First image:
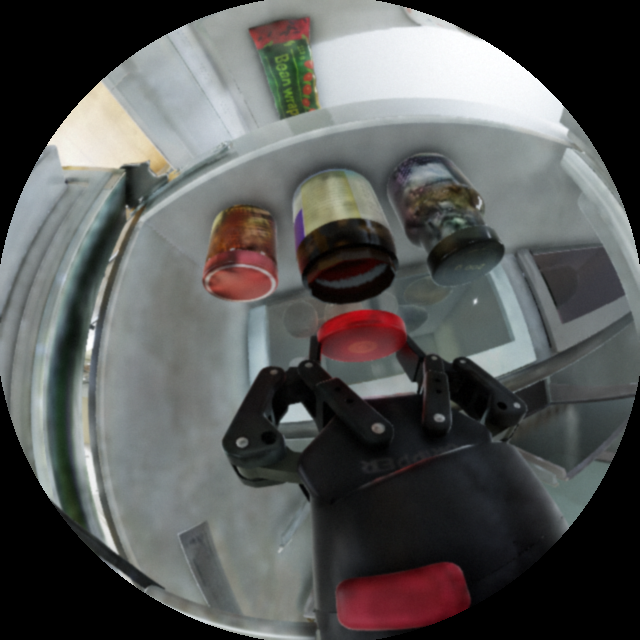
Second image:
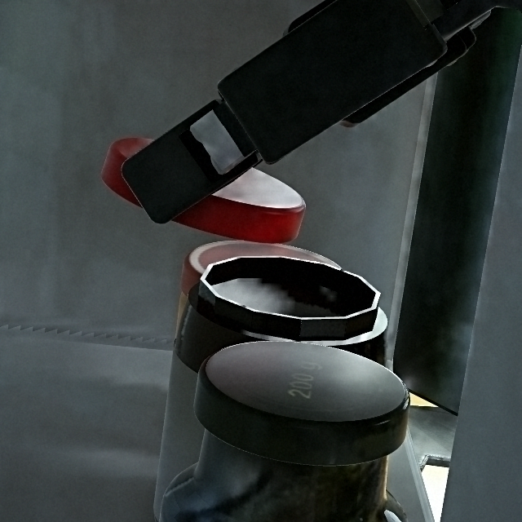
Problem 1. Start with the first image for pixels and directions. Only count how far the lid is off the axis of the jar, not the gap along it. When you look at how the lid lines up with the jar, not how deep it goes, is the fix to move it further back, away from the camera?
No
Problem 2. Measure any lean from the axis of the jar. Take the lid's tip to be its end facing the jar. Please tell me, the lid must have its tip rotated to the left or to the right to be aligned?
To the left.
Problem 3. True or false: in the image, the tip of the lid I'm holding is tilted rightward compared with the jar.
True
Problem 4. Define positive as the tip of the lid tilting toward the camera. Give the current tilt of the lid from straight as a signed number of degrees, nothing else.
-11
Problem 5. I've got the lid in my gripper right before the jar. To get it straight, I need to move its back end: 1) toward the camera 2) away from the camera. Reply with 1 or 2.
2
